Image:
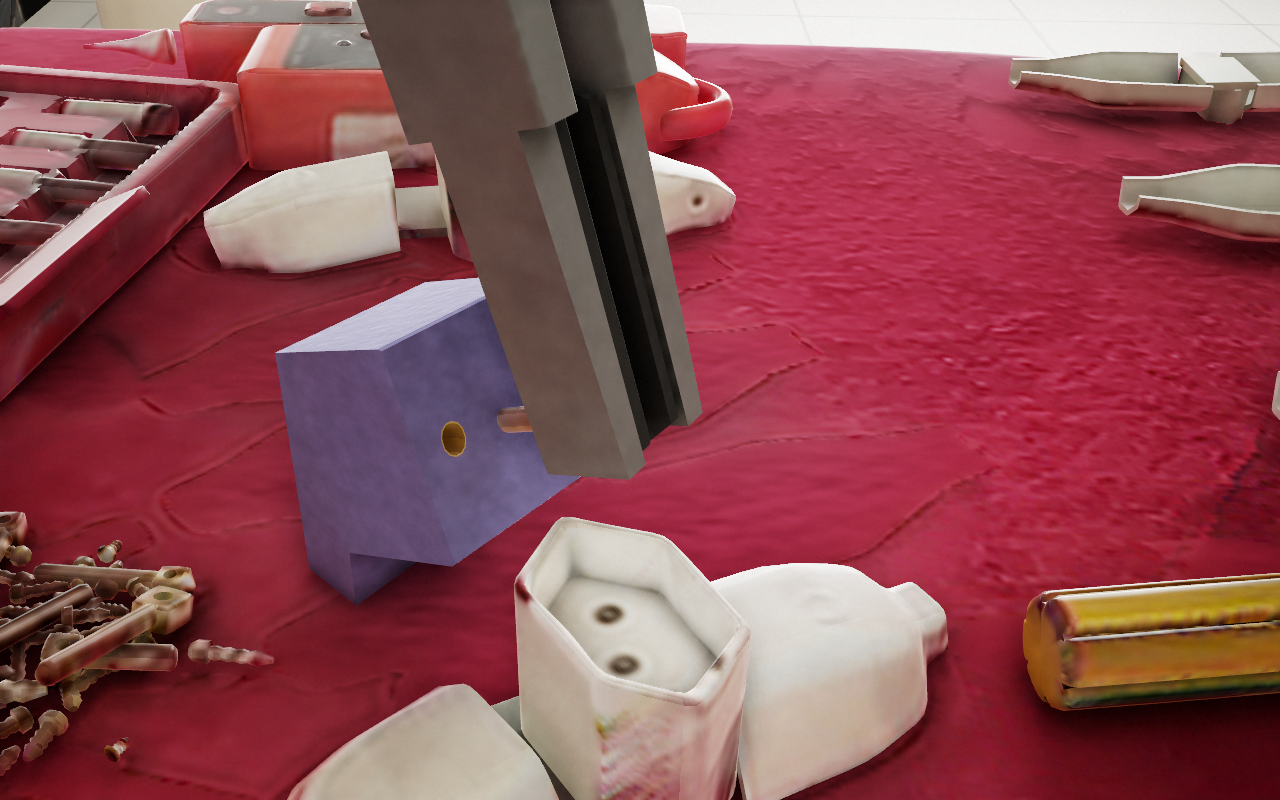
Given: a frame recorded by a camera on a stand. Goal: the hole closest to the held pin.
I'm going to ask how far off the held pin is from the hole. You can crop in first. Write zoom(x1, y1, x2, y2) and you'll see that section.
zoom(430, 330, 610, 510)
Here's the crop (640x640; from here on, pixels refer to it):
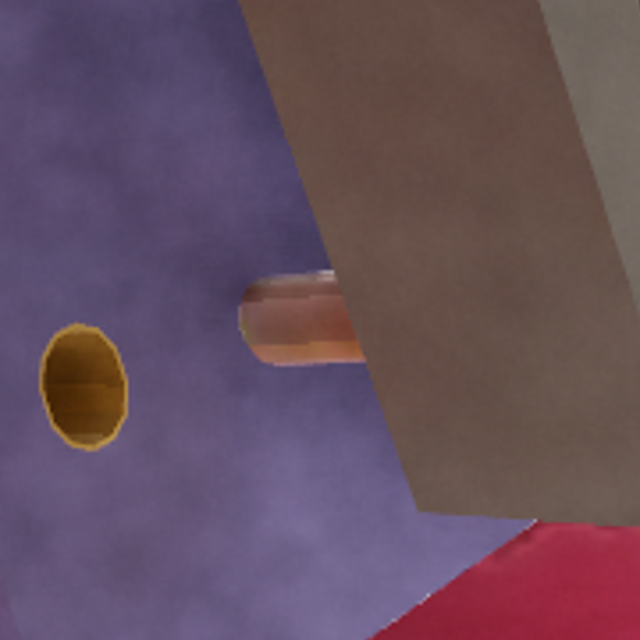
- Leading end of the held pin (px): (259, 322)
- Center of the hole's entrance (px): (84, 387)
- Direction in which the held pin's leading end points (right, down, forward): [-0.72, 0.08, 0.68]
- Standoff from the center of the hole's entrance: 2 mm
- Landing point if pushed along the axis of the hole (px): (224, 322)

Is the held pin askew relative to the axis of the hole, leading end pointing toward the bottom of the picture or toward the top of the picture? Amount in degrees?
Down, 5°

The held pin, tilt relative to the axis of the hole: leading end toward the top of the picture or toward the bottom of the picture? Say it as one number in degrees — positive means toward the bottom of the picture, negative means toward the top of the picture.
+5

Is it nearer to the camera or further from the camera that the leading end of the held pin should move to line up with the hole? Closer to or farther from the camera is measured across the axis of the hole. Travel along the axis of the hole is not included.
Nearer

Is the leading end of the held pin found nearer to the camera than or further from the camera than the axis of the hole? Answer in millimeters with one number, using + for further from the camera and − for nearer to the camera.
+7
